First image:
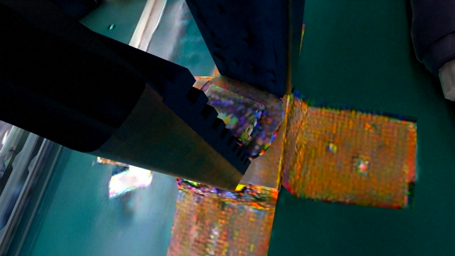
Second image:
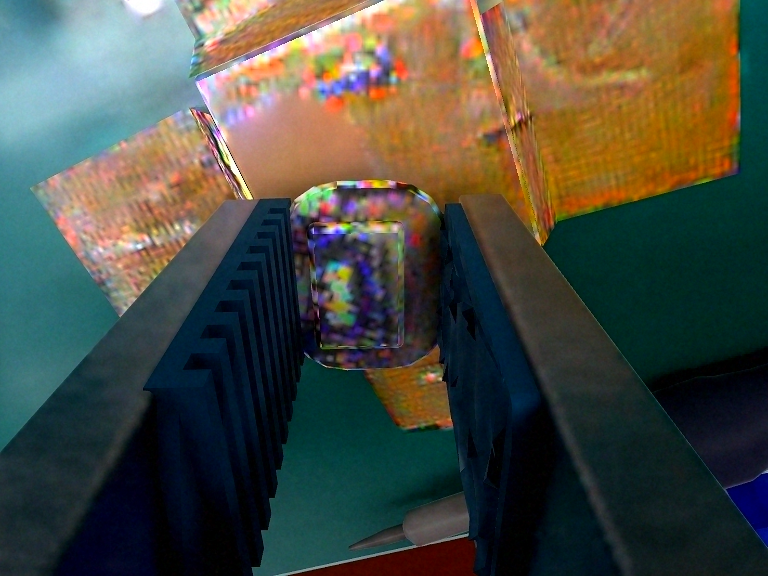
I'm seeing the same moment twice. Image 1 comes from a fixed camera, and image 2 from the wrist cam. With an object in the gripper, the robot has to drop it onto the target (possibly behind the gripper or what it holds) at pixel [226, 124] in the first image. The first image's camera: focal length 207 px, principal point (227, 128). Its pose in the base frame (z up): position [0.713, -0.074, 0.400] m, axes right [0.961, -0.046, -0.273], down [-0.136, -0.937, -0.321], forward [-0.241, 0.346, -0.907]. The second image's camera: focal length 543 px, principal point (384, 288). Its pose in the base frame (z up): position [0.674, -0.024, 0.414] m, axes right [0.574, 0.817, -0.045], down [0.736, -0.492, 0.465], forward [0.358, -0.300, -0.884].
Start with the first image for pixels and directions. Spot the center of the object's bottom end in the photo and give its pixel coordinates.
(231, 114)
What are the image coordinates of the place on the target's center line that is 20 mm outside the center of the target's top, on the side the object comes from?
(208, 103)
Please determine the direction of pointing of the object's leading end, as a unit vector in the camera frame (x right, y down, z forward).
[0.27, 0.38, 0.89]
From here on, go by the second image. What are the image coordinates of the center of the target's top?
(377, 169)
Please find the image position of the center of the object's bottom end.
(366, 280)
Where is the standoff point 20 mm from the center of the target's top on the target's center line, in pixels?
(369, 209)
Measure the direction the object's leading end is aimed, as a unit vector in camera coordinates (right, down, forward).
[-0.01, -0.44, 0.90]
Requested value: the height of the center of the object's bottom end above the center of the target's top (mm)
21.9 mm
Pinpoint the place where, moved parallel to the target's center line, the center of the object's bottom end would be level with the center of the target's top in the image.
(375, 224)
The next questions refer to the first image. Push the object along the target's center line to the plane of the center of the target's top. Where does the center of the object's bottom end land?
(246, 135)
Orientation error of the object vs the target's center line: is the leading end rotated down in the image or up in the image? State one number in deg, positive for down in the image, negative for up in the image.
3
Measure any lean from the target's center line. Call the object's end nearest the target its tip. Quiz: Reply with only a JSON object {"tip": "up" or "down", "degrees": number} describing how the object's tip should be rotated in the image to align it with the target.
{"tip": "up", "degrees": 3}
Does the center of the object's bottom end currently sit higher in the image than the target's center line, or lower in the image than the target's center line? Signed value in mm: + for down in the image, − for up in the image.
5.7
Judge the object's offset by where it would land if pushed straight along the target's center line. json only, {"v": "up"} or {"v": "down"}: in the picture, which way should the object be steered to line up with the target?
{"v": "up"}
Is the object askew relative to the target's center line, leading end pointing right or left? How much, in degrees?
0°
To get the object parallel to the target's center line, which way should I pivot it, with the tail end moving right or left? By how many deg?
0°
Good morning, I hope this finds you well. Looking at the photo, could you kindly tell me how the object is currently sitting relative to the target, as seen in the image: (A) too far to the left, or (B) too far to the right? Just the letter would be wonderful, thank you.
B
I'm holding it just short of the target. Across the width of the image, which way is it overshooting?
To the right.
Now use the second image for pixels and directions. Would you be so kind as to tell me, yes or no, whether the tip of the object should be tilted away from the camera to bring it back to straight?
No
